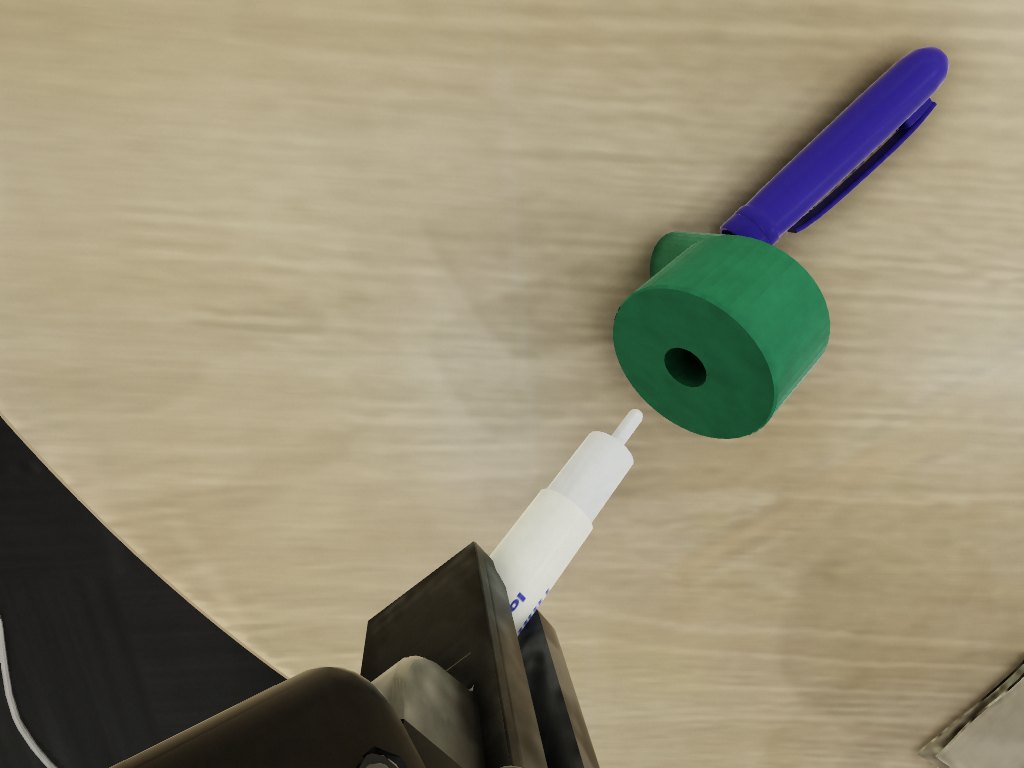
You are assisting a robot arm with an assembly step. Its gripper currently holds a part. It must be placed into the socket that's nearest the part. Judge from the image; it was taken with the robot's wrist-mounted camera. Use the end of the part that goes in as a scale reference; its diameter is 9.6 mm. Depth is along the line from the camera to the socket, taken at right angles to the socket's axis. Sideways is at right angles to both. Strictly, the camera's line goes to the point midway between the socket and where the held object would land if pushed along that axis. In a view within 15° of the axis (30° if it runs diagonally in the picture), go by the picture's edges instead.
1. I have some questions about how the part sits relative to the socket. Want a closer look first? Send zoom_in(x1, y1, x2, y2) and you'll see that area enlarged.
zoom_in(500, 230, 830, 560)
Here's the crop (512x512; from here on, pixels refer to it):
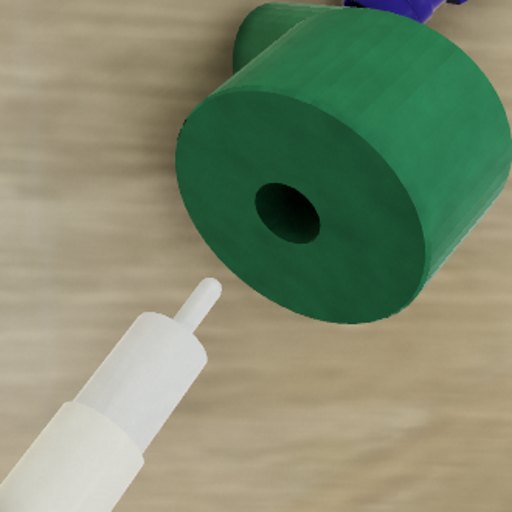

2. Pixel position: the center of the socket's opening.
(286, 213)

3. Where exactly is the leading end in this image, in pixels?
(215, 281)

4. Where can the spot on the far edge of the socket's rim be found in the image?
(269, 230)

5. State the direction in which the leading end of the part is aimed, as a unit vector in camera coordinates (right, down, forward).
[0.61, -0.66, 0.43]

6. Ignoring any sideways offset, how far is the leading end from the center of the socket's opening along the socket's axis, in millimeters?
18.9 mm

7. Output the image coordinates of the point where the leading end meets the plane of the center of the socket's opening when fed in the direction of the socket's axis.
(299, 198)

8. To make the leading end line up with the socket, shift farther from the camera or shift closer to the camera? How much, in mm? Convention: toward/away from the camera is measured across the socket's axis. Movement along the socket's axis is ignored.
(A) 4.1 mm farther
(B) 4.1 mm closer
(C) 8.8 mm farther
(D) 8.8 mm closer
A
